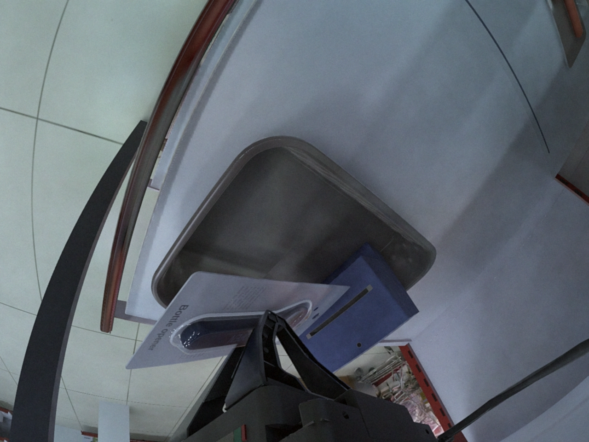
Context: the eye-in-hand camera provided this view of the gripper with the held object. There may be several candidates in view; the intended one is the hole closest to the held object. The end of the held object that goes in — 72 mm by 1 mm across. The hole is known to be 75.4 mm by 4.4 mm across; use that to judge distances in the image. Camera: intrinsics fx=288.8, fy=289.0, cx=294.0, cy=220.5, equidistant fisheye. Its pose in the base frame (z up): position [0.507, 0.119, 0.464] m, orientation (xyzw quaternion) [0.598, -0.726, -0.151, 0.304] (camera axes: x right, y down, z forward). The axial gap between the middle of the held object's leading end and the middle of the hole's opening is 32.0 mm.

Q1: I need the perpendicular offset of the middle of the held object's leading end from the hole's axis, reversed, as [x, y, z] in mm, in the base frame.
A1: [-1.0, 0.1, 1.7]
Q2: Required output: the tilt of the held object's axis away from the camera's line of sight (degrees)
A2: 24.6
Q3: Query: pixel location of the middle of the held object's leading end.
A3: (321, 314)
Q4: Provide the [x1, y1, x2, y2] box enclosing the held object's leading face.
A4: [294, 286, 350, 340]
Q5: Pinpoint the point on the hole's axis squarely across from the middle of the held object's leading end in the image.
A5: (321, 317)
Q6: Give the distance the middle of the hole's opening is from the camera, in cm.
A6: 27.9 cm
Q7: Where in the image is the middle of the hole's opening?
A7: (337, 313)
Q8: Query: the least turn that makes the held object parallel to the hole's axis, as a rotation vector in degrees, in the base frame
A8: [-2, 0, 4]
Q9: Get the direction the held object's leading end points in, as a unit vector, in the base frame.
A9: [-0.74, -0.54, -0.39]
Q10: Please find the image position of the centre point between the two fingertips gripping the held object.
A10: (263, 331)
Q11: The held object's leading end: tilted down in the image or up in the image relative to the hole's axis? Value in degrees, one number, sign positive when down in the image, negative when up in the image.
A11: +0.2
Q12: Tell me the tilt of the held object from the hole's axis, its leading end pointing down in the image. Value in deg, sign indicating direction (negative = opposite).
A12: +0.2
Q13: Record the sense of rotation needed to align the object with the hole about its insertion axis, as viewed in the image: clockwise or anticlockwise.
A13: clockwise
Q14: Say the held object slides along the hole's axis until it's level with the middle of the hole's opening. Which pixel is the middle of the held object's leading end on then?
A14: (337, 311)
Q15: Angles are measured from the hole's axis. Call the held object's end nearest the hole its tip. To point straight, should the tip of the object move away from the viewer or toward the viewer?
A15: toward
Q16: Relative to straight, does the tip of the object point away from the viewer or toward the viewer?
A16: away
